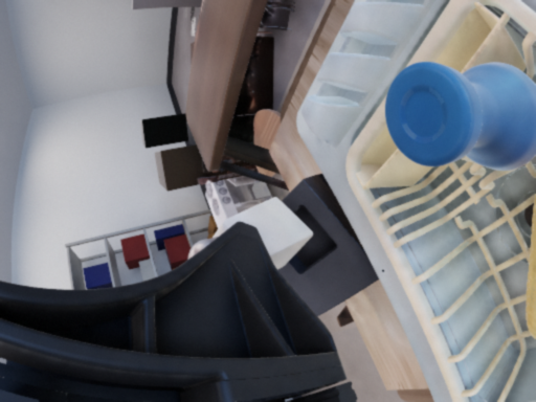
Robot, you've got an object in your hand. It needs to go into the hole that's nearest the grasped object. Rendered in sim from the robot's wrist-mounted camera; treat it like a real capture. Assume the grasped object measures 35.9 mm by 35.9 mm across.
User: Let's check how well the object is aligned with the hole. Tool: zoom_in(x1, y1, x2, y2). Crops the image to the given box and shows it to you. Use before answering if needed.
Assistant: zoom_in(190, 110, 400, 320)
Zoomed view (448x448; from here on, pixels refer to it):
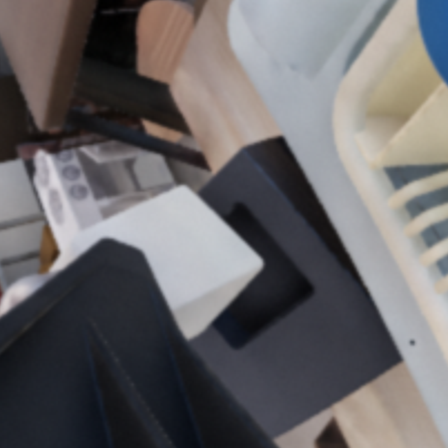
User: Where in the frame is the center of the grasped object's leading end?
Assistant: x=192, y=260
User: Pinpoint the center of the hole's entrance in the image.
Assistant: x=237, y=279
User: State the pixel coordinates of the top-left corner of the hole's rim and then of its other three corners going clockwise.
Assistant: x=165, y=267, x=239, y=198, x=317, y=291, x=235, y=352
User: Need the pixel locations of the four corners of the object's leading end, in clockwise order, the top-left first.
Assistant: x=185, y=181, x=267, y=262, x=198, y=335, x=125, y=258
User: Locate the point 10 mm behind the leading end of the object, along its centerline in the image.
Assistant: x=176, y=268
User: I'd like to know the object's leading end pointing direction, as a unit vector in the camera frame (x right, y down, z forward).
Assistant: [0.50, -0.14, 0.86]
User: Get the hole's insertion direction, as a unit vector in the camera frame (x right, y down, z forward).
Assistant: [0.49, -0.19, 0.85]
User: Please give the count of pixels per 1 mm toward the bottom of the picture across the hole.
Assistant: 2.7
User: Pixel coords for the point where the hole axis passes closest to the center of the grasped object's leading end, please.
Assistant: x=215, y=298
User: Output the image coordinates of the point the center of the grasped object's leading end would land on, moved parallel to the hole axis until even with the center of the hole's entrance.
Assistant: x=216, y=245
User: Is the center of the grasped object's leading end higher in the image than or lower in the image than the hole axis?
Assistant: higher
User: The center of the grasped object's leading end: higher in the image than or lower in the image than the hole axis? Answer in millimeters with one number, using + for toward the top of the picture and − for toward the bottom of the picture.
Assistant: 11.1
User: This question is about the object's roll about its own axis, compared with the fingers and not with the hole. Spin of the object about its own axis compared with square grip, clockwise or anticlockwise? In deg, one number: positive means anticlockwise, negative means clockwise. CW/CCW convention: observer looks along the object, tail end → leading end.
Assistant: 7
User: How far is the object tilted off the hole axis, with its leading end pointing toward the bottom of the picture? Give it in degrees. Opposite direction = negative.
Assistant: 3
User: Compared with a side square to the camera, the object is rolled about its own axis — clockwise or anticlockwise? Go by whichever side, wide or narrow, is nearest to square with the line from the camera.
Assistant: anticlockwise
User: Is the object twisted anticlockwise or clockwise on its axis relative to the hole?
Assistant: anticlockwise
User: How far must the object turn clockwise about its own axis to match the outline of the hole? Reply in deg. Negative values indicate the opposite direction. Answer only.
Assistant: 7
